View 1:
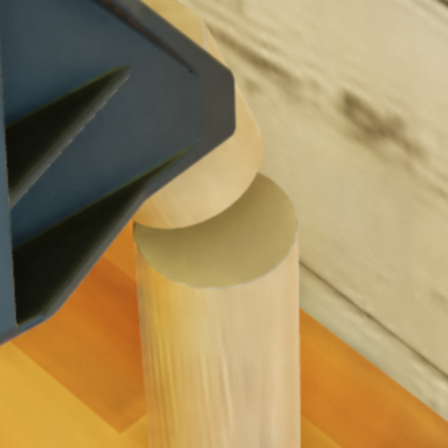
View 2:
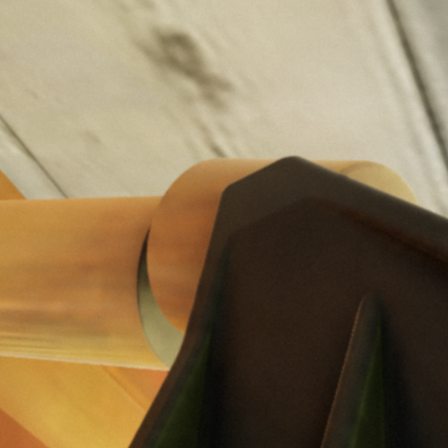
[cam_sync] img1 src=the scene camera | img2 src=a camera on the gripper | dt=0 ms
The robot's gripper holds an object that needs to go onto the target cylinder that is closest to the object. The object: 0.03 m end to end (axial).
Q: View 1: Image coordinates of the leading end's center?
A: [186, 163]
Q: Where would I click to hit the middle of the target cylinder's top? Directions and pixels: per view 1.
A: [215, 224]
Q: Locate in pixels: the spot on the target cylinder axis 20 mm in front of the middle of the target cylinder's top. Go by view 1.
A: [212, 150]
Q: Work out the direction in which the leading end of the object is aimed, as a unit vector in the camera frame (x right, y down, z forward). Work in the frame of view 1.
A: [0.29, 0.59, 0.75]
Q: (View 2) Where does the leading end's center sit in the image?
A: [221, 249]
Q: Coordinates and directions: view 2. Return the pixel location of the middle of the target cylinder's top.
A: [191, 283]
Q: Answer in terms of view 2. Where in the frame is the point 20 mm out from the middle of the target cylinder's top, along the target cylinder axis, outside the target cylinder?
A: [298, 286]
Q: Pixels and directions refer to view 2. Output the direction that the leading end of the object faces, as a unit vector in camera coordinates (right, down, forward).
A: [-0.69, -0.07, 0.72]
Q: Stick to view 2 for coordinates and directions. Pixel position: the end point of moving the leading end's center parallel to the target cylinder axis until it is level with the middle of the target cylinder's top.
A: [171, 249]
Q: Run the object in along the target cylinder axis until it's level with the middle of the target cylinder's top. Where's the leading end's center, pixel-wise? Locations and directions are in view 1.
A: [188, 197]
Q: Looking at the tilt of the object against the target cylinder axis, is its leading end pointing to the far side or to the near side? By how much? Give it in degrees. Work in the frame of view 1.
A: 1 degree to the far side
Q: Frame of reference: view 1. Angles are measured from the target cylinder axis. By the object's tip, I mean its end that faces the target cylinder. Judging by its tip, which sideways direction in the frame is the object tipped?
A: Right
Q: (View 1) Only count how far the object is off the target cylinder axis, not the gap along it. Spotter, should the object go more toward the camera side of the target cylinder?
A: Yes
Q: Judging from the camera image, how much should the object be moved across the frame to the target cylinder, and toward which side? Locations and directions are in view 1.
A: 5 mm toward the right
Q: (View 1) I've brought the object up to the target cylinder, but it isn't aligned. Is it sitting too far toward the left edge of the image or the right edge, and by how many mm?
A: The left edge, 5 mm
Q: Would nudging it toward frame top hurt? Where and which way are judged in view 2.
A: Yes
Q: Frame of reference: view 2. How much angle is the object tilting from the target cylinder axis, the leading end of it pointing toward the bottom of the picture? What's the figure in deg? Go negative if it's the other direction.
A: -5
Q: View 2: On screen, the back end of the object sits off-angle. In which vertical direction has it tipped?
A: Down
